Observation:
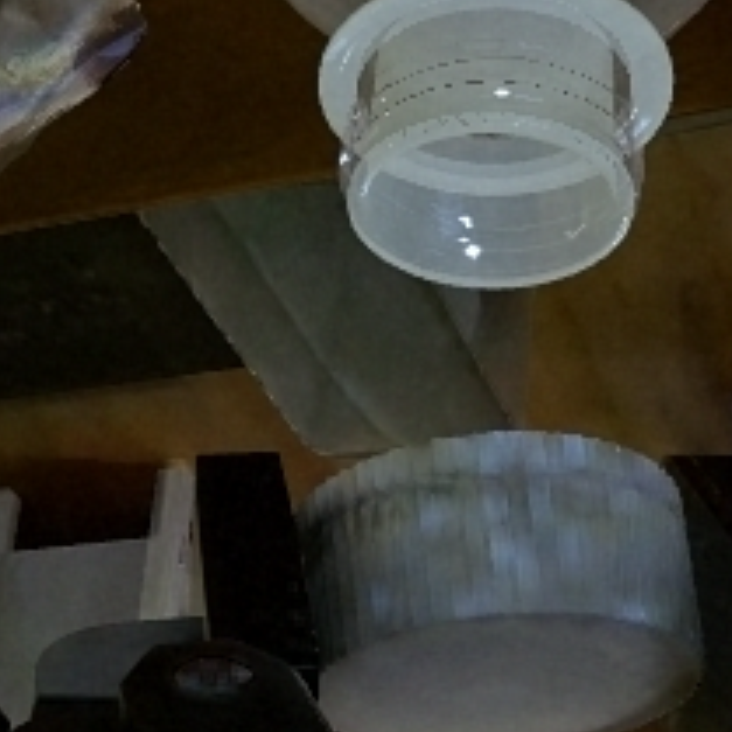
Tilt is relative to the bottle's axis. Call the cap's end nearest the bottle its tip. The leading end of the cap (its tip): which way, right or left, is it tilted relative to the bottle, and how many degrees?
Left, 9°
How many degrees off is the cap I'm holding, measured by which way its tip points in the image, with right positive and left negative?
-9°
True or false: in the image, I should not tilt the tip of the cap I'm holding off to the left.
True
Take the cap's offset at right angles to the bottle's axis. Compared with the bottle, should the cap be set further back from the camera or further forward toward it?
Further back
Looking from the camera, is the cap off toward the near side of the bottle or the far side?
Near side
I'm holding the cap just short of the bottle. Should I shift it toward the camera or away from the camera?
I should shift it away from the camera.
